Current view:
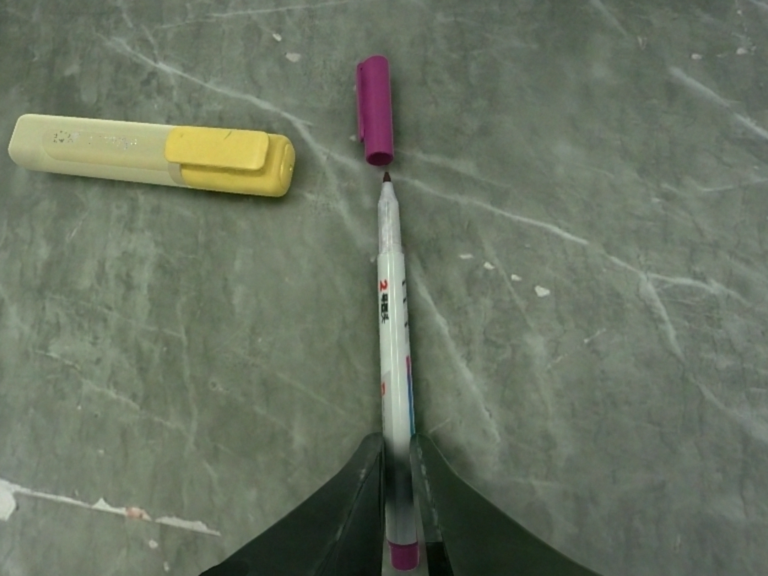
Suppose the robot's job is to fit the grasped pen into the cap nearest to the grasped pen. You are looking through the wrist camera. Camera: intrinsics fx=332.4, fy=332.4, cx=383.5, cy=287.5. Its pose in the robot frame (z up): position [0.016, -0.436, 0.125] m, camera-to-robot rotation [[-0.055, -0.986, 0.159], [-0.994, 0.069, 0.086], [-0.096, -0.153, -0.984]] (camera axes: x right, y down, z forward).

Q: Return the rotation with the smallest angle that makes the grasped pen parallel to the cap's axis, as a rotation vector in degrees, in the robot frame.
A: [0, -4, 1]

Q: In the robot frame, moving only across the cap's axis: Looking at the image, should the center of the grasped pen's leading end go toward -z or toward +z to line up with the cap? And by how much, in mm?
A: 4.6 mm +z

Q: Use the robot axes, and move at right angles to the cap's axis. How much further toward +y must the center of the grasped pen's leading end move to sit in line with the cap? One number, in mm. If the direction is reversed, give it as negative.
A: 2.1
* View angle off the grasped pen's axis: 58°

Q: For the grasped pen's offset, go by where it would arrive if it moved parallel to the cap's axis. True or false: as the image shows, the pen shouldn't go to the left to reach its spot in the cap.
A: False

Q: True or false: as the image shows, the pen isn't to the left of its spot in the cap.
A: True

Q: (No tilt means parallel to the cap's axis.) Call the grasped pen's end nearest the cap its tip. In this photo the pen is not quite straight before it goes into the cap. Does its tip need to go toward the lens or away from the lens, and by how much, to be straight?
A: Toward the lens, 4°
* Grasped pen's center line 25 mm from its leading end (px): (389,230)
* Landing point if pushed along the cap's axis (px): (386,164)

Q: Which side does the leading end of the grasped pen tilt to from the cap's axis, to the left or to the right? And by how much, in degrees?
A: 1° right

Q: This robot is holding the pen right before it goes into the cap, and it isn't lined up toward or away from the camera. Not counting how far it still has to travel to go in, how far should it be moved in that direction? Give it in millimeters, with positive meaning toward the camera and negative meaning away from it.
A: +4.5 mm

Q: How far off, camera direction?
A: 4.5 mm too far from the camera.
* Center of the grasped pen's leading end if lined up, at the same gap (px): (380,166)
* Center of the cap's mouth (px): (379,159)
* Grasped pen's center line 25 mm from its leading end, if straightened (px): (390,232)
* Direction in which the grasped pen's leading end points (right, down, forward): [-0.04, -0.98, 0.22]

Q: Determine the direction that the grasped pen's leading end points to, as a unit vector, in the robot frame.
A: [1.00, -0.01, -0.06]

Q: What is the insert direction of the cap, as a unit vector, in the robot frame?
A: [1.00, 0.00, 0.00]
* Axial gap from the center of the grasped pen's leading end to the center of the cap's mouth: 3.0 mm
